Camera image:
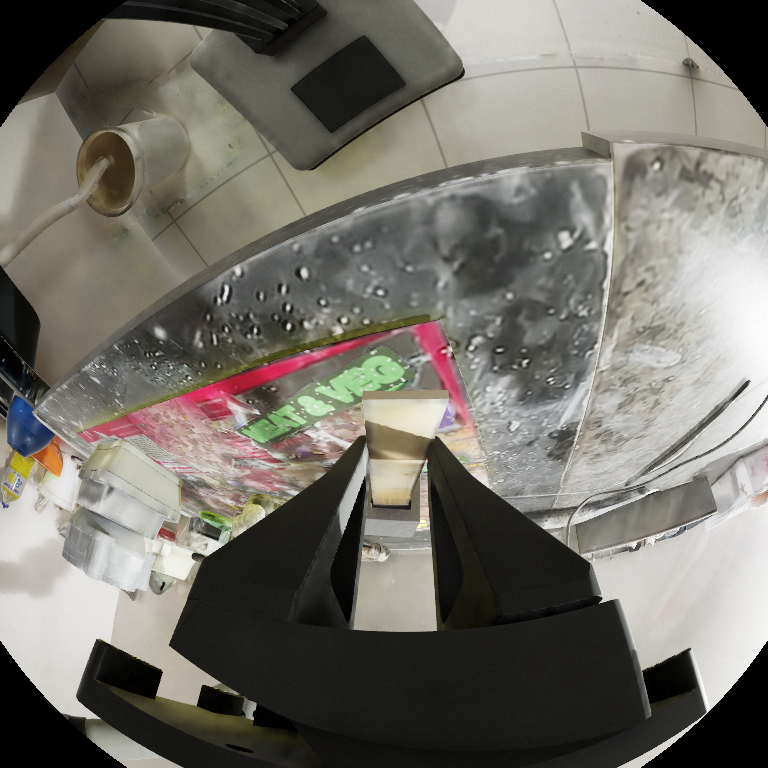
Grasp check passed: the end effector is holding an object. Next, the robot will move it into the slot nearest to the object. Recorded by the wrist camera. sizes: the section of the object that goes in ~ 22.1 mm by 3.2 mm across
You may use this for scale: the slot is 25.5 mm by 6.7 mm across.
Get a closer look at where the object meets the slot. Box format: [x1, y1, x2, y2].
[330, 420, 440, 530]
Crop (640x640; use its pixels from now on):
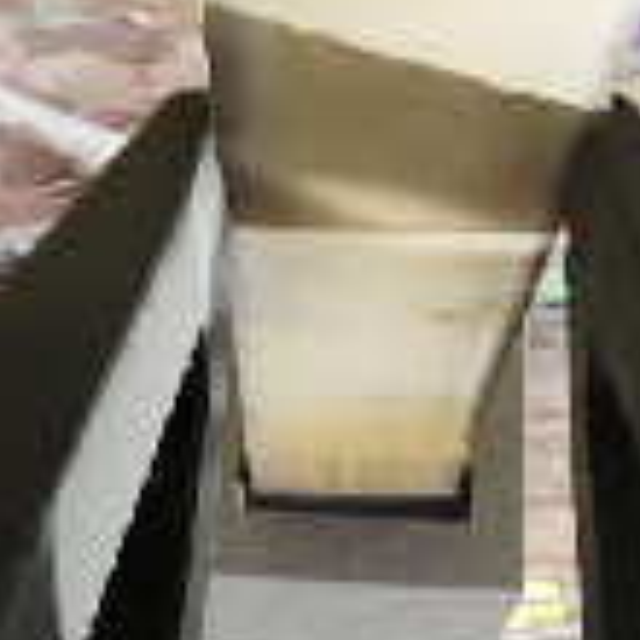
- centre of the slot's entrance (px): [355, 487]
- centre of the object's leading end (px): [352, 480]
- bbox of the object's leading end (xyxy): [251, 464, 454, 495]
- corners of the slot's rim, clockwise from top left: [240, 451], [472, 465], [470, 522], [235, 508]
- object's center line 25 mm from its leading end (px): [359, 427]
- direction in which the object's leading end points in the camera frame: [0.00, 0.55, 0.84]
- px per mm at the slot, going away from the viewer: 8.5
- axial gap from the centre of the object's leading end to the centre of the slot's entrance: 3 mm
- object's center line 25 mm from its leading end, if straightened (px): [365, 401]
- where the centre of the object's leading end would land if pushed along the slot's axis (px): [351, 487]

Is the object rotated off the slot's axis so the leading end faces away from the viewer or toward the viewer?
away

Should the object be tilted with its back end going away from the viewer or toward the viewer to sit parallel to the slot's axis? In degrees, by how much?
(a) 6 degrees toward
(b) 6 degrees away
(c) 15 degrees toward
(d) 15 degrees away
b
